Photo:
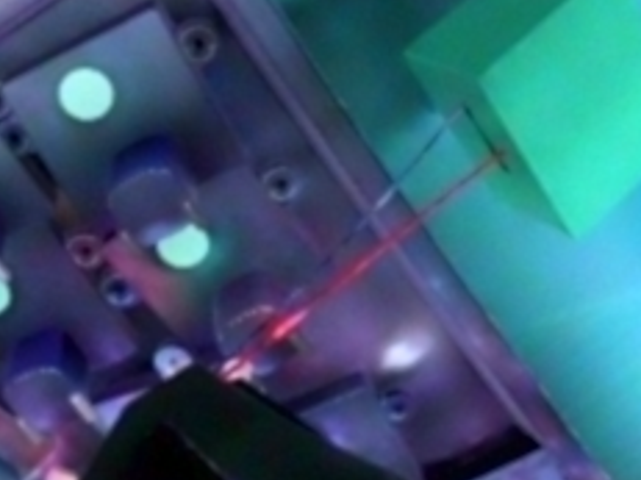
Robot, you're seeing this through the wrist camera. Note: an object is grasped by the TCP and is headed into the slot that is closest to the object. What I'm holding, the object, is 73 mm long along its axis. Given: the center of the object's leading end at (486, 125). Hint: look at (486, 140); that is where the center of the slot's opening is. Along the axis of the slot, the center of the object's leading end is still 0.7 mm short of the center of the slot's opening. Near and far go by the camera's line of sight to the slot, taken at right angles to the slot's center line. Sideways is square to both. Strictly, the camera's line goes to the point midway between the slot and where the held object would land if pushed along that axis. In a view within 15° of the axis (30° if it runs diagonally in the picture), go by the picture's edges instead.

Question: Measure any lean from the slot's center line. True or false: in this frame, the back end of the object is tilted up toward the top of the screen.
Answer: False

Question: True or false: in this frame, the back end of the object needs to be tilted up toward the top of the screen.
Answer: True
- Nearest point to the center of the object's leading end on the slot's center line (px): (483, 143)
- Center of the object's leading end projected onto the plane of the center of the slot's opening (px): (490, 122)

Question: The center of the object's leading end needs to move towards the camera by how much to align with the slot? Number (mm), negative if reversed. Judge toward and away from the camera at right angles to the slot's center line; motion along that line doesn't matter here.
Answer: -8.3

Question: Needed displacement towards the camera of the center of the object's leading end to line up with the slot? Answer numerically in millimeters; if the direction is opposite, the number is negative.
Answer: -8.3
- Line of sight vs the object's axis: 73°
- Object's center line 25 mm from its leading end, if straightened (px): (364, 228)

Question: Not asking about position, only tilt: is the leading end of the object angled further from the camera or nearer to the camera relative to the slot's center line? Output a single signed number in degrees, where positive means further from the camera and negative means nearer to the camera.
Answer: 0
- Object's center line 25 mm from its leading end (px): (371, 235)
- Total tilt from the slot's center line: 3°
